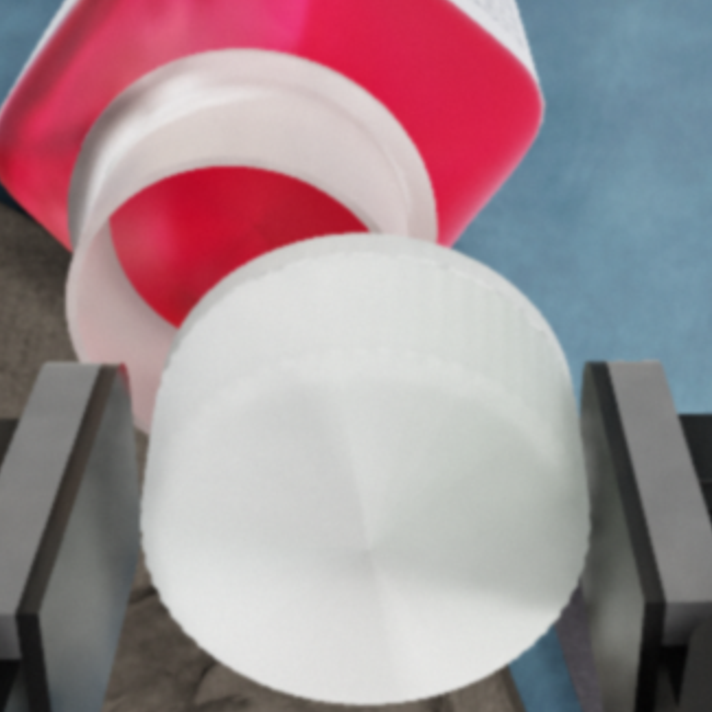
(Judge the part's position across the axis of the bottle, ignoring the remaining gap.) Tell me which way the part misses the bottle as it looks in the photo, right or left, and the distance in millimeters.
Right, 13.6 millimeters

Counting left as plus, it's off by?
-13.6 mm

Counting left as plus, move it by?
13.6 mm

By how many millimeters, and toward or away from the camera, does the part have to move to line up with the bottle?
5.5 mm toward the camera.

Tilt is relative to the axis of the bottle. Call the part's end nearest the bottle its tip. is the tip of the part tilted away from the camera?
no
